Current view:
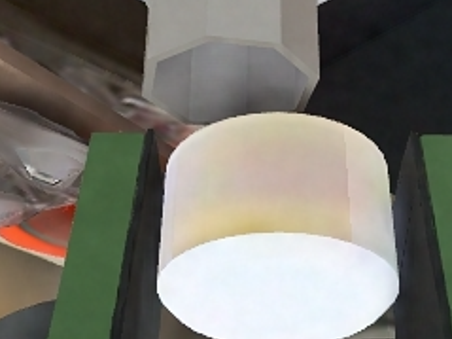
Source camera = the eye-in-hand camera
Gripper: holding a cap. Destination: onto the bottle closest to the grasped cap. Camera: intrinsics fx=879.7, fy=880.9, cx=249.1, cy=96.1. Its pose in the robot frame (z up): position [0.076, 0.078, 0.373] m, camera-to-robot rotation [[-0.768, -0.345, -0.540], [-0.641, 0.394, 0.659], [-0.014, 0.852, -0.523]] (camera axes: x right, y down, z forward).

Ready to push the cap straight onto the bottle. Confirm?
No. Swing the cap's tail end 6° away from the camera, pivoting on its leading end. Move the cap 7 mm left and 6 mm toward the camera. Then slide it straight on.
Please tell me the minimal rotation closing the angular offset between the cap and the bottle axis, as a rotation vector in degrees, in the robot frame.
[-5, -4, 0]
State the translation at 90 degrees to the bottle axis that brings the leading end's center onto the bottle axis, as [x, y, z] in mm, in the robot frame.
[9.2, 0.5, 0.0]
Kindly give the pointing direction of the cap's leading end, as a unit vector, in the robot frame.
[-0.07, 0.09, -0.99]
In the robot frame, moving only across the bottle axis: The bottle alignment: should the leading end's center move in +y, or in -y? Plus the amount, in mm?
0 mm
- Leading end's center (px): [276, 178]
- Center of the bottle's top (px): [228, 87]
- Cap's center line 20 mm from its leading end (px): [277, 302]
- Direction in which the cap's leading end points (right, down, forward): [0.01, -0.79, 0.61]
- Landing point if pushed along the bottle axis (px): [276, 106]
